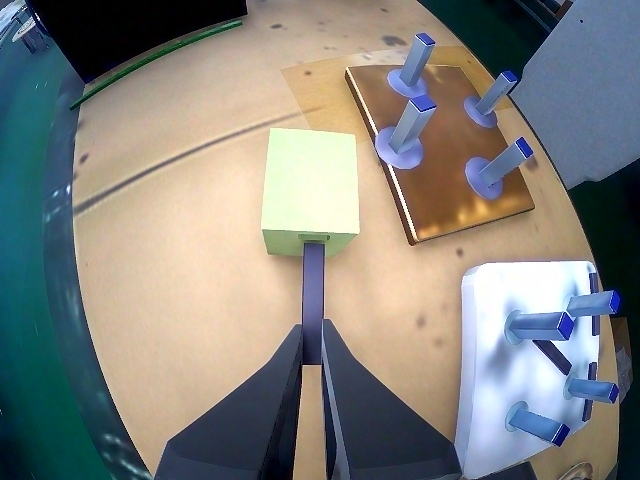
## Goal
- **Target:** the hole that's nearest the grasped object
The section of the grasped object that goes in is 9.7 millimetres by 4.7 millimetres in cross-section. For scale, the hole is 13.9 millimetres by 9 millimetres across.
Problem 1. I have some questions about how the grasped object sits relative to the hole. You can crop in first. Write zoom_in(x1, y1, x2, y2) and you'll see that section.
zoom_in(250, 210, 360, 320)
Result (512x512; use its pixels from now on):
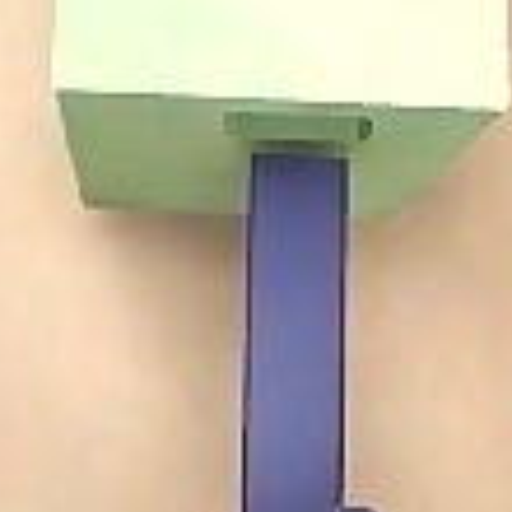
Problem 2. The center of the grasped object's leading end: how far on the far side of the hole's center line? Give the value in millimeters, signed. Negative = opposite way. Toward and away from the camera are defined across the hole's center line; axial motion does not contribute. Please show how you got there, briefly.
Leading end at (300, 154), hole at (298, 127)
Gap along the axis ≈ 1.2 mm
Pushed straight in, it lands at (300, 142)
Its miss has a component of 14.6 px to the far side
Scale that way ≈ 2.7 px/mm
Offset = 14.6 / 2.7 = 5.4 mm
Answer: 5.4
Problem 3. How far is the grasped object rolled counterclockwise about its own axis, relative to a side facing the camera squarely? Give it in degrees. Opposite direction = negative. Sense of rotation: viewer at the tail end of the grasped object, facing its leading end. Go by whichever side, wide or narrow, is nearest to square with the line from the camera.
-6
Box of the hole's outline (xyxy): [223, 111, 372, 142]
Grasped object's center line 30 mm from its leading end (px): (292, 478)
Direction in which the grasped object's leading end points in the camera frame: [0.02, -0.97, 0.25]
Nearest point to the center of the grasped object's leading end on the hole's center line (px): (297, 140)
